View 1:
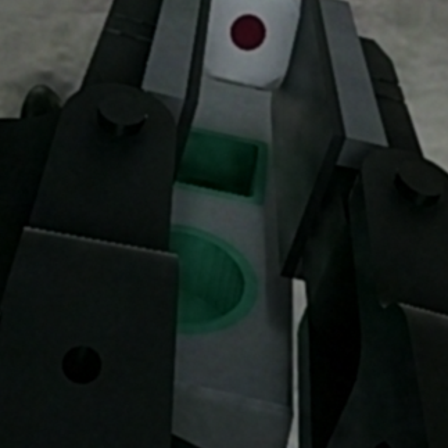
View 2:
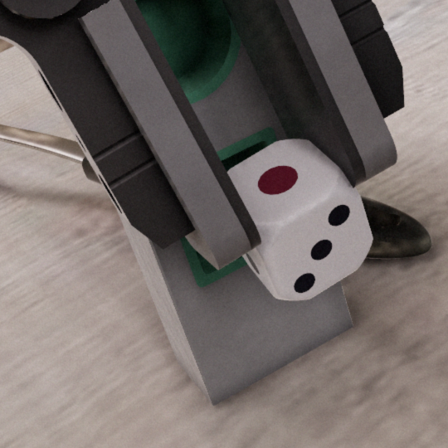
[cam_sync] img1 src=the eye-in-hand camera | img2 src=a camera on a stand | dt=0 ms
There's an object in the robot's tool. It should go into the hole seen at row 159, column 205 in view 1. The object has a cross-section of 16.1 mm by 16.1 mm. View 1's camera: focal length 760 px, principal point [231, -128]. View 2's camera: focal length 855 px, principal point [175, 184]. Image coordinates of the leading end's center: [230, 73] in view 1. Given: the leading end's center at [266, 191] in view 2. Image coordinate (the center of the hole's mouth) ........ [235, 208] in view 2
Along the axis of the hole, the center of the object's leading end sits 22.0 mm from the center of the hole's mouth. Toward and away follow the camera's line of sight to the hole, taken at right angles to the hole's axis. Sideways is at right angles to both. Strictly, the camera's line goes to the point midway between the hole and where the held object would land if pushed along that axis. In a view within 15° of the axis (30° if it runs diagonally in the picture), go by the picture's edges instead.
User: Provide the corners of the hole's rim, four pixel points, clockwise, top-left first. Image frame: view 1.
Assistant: [163, 125], [258, 145], [253, 198], [144, 174]
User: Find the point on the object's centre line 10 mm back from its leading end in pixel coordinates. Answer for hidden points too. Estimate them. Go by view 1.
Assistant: [244, 14]
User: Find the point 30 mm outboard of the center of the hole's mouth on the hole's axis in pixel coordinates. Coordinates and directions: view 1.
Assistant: [233, 5]
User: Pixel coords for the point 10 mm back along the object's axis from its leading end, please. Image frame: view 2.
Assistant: [299, 226]
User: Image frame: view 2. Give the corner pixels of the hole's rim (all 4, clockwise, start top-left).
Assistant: [171, 185], [266, 138], [293, 229], [204, 276]
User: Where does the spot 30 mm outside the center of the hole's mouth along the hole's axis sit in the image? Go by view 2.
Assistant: [322, 268]
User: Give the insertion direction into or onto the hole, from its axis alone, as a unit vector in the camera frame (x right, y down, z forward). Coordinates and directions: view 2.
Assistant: [-0.38, -0.28, 0.88]
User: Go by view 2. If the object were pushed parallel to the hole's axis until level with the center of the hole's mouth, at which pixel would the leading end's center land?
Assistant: [207, 155]
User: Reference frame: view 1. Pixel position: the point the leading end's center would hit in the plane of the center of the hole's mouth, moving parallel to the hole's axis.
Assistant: [207, 195]
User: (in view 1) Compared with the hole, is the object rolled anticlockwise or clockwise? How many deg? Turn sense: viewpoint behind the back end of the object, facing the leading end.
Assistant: 8° anticlockwise
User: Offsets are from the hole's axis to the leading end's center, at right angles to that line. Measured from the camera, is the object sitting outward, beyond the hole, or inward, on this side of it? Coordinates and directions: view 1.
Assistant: Inward
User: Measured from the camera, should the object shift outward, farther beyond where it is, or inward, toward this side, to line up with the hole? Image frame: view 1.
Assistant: Outward
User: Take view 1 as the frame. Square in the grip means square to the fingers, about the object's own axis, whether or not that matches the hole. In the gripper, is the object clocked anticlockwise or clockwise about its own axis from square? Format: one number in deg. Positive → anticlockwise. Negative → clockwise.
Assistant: +1
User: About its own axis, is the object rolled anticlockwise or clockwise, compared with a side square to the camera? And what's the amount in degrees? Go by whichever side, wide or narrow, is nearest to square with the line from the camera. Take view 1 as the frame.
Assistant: 8° anticlockwise
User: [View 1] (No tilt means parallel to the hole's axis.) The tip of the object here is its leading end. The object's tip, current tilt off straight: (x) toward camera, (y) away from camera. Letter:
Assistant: x
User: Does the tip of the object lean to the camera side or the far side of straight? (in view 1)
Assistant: It leans to the camera side, by 13°.
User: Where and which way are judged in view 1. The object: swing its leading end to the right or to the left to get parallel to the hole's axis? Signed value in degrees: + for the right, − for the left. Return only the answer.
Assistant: +3
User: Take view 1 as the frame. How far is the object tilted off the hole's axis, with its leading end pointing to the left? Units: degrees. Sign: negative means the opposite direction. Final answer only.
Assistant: +3
